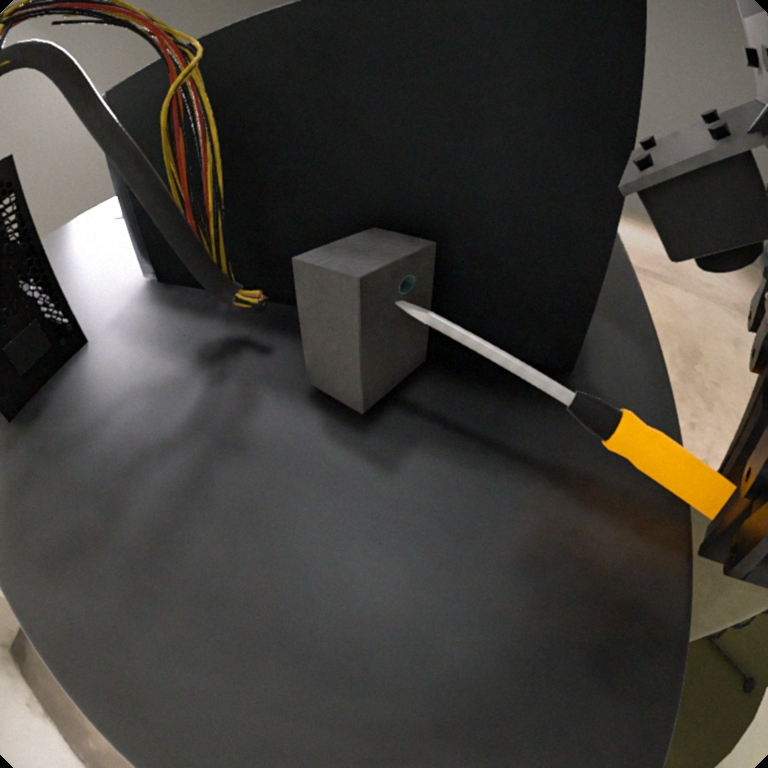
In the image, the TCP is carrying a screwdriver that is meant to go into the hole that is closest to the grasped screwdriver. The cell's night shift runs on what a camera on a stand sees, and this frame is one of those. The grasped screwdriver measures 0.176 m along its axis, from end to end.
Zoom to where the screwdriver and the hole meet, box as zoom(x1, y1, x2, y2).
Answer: zoom(360, 240, 470, 350)
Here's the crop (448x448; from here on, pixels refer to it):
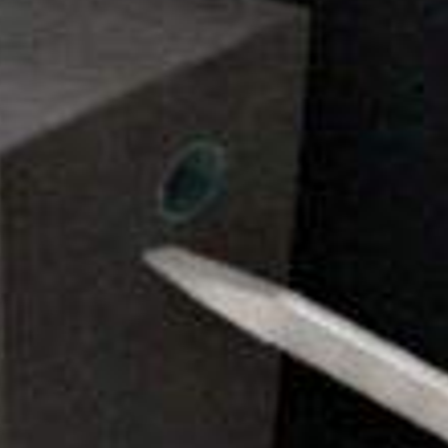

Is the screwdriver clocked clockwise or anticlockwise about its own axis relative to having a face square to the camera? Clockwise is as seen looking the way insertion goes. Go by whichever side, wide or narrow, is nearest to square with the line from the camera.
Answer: anticlockwise

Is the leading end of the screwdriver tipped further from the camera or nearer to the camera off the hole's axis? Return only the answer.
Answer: nearer

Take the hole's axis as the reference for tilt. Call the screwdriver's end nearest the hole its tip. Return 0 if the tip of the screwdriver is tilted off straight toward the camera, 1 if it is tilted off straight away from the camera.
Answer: 0

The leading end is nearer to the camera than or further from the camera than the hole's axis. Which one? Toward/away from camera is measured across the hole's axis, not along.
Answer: nearer

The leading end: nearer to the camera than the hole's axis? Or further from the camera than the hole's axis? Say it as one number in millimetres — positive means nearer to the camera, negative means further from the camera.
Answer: 2

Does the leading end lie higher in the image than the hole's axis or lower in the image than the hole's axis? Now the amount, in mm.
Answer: lower, 8 mm

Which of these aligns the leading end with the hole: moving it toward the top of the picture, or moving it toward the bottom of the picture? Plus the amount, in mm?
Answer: up, 8 mm
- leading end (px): (158, 253)
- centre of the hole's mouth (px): (191, 180)
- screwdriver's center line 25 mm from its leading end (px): (388, 375)
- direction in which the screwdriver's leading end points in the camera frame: [-0.80, -0.50, 0.32]
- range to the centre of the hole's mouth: 14.4 cm
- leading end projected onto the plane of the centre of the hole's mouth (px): (153, 251)
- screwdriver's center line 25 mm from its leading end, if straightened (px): (392, 341)
